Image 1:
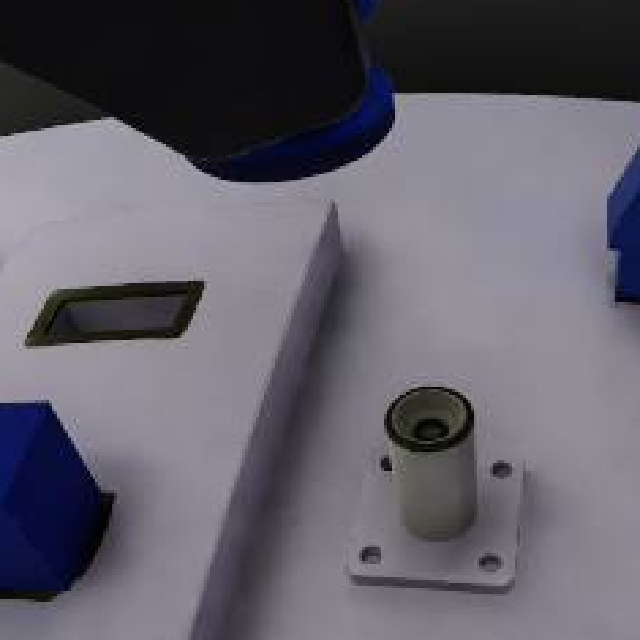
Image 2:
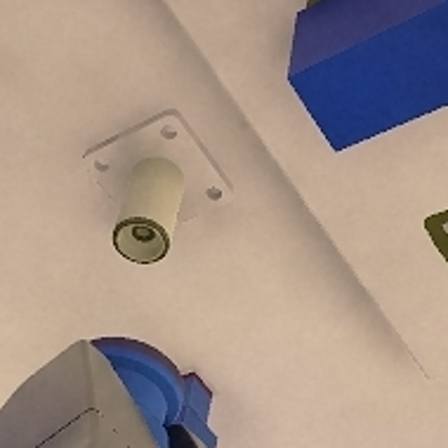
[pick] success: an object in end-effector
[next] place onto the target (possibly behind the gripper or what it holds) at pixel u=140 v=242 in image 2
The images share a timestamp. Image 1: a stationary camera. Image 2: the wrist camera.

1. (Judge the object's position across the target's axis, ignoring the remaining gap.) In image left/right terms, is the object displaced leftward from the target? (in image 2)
No
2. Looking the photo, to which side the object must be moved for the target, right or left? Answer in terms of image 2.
Left
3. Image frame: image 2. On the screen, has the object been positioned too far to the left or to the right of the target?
It has been positioned too far to the right.
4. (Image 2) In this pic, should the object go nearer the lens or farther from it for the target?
Farther
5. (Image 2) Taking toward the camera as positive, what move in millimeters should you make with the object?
-6.9 mm
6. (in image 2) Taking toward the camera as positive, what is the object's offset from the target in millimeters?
6.9 mm
